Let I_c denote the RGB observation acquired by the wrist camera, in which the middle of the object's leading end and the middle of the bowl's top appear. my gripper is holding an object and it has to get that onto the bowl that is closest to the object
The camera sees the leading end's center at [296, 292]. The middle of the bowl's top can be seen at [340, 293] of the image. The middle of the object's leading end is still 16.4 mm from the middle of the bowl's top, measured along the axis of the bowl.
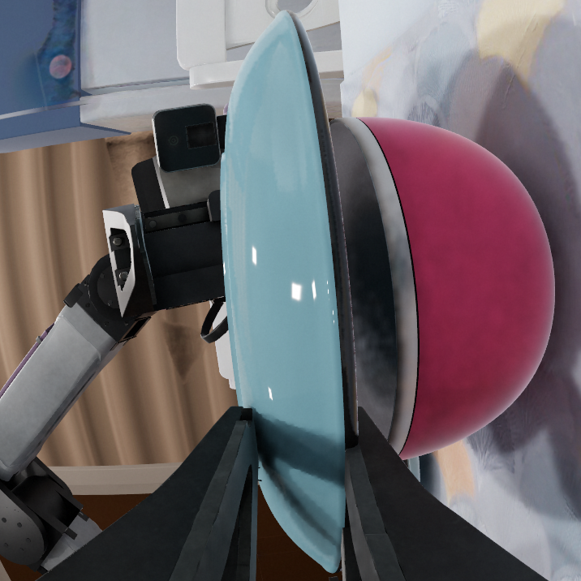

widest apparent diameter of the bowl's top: 348 px
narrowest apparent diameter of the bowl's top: 79 px
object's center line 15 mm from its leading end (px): [252, 296]
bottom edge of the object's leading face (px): [320, 534]
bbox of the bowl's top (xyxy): [311, 118, 396, 465]
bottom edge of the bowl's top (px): [356, 457]
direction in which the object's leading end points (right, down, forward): [0.98, -0.08, 0.16]
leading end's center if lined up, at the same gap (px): [295, 297]
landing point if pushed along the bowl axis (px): [343, 288]
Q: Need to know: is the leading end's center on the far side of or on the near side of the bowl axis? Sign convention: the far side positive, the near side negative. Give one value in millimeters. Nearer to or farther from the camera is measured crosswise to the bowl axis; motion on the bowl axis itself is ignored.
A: -6
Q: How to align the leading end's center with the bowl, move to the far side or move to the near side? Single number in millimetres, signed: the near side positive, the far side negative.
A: -6
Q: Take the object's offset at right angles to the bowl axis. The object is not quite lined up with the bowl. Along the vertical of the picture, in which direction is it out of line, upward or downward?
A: Upward
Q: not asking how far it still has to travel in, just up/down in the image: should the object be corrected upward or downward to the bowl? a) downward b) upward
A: a
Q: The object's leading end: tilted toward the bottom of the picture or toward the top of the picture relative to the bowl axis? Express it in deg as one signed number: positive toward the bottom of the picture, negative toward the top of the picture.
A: 1
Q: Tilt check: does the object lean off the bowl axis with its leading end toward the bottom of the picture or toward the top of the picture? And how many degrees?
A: 1 degree down
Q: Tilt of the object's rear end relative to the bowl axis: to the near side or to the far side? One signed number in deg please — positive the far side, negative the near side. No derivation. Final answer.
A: 1
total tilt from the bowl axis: 1 degree
